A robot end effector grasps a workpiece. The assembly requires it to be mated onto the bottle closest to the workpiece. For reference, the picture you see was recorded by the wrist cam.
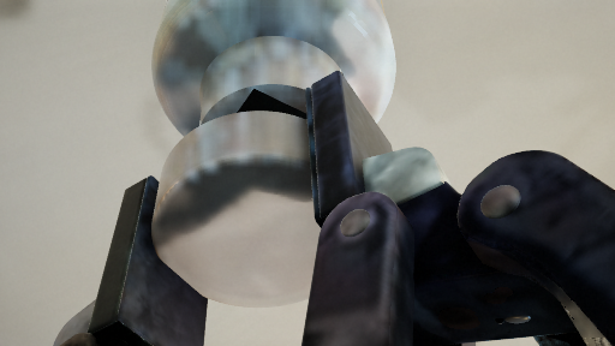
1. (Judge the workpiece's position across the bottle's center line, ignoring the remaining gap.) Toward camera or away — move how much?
3.7 mm toward the camera.

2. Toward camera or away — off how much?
3.7 mm away from the camera.

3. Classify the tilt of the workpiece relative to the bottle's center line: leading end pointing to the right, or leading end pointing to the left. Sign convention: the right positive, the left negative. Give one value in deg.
-1

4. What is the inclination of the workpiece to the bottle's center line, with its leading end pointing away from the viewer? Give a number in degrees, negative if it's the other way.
4

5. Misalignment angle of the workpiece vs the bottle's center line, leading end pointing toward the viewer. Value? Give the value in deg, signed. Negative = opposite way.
-4

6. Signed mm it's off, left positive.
2.4 mm

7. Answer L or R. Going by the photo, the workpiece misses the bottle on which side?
L
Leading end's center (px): [260, 193]
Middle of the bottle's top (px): [273, 145]
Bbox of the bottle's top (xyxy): [197, 83, 349, 198]
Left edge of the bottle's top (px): [196, 143]
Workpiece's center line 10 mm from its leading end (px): [260, 229]
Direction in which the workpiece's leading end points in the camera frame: [-0.05, -0.63, 0.77]
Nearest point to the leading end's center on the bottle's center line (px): [273, 180]
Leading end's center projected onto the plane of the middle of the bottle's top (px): [261, 158]
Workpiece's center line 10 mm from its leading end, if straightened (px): [259, 232]
